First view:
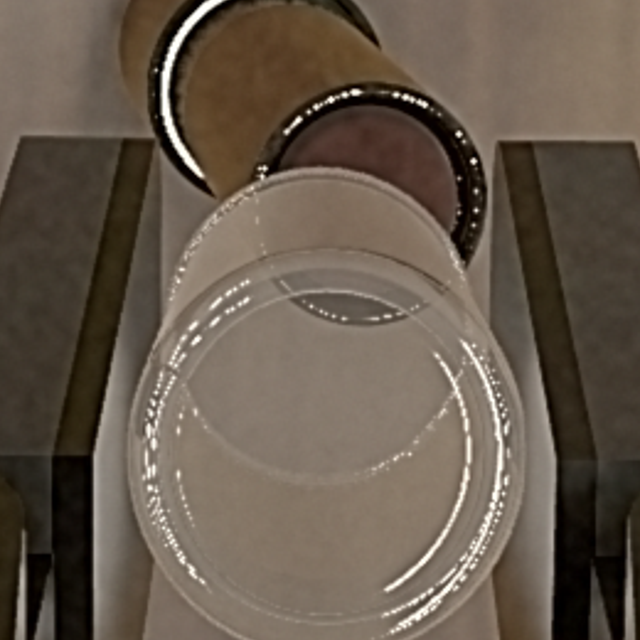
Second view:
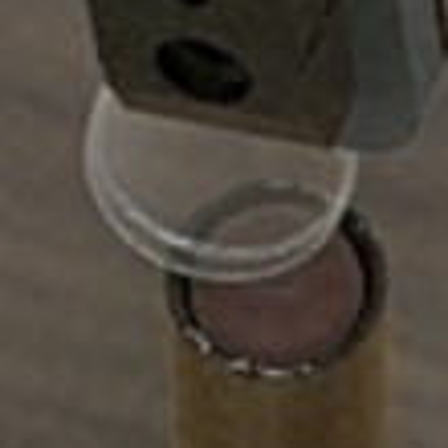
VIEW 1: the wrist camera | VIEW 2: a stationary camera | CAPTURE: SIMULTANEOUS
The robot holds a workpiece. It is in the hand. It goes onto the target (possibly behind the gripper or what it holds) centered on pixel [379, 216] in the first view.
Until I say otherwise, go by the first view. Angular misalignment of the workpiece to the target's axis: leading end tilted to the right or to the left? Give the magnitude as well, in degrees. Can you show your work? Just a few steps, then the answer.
Leading end at (319, 322)
50 mm back along its center line: (326, 445)
If it were straight, that would be at (519, 615)
The difference has a component of 186.7 px to the left
At about 22.54 px/mm, that's 186.7 / 22.54 = 8.3 mm
Its rear end leans asin(8.3 / 50) = 10° that way, so its leading end points to the right
Final answer: 10 degrees right
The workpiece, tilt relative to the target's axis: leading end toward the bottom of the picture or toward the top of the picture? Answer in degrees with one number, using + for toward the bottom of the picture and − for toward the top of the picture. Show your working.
Leading end at (319, 322)
50 mm back along its center line: (326, 445)
If it were straight, that would be at (519, 615)
The difference has a component of 173.0 px toward the top of the picture
At about 22.94 px/mm, that's 173.0 / 22.94 = 7.5 mm
Its rear end leans asin(7.5 / 50) = 9° that way, so its leading end points toward the bottom of the picture
Final answer: 9
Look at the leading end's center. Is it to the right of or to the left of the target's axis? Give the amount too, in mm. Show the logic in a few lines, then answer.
Leading end at (319, 322), target at (379, 216)
Gap along the axis ≈ 2.4 mm
Pushed straight on, it lands at (312, 312)
Its miss has a component of 66.4 px to the left
Scale that way ≈ 16.36 px/mm
Offset = 66.4 / 16.36 = 4.1 mm
Final answer: 4.1 mm left
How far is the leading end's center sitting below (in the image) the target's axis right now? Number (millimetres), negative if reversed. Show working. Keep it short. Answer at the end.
Leading end at (319, 322), target at (379, 216)
Gap along the axis ≈ 2.4 mm
Pushed straight on, it lands at (312, 312)
Its miss has a component of 92.6 px toward the bottom of the picture
Scale that way ≈ 16.59 px/mm
Offset = 92.6 / 16.59 = 5.6 mm
Final answer: 5.6
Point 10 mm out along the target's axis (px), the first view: (412, 255)
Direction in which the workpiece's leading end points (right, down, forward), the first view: [-0.02, 0.14, 0.99]
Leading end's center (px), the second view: (216, 167)
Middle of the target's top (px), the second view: (276, 257)
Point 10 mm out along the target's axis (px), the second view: (274, 191)
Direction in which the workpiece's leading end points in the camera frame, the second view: [-0.18, 0.58, 0.80]
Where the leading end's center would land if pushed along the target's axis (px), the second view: (216, 182)
